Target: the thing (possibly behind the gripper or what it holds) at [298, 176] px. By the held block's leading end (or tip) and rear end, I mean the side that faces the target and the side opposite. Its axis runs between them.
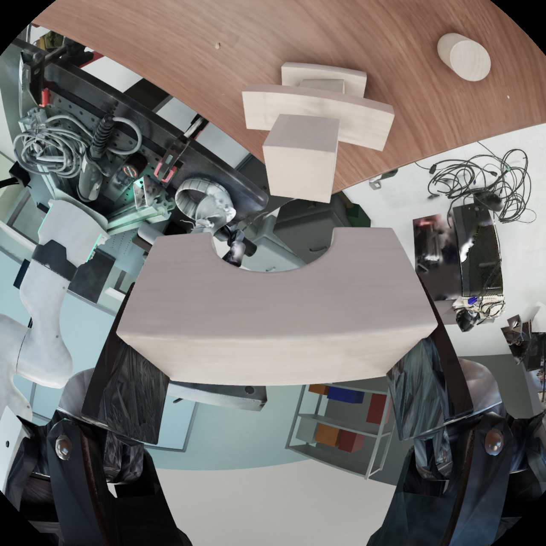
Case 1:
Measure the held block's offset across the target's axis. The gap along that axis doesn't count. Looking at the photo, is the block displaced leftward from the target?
No

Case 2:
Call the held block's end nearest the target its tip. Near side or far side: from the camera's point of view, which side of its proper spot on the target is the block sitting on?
Near side

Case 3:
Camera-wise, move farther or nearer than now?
Farther

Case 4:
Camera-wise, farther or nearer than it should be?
Nearer

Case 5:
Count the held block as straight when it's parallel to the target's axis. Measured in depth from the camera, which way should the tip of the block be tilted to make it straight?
Toward the camera

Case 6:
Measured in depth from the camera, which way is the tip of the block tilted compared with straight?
Away from the camera

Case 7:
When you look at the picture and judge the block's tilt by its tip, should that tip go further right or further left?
The tip should go further right.

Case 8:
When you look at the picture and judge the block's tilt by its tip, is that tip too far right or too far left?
The tip is too far left.
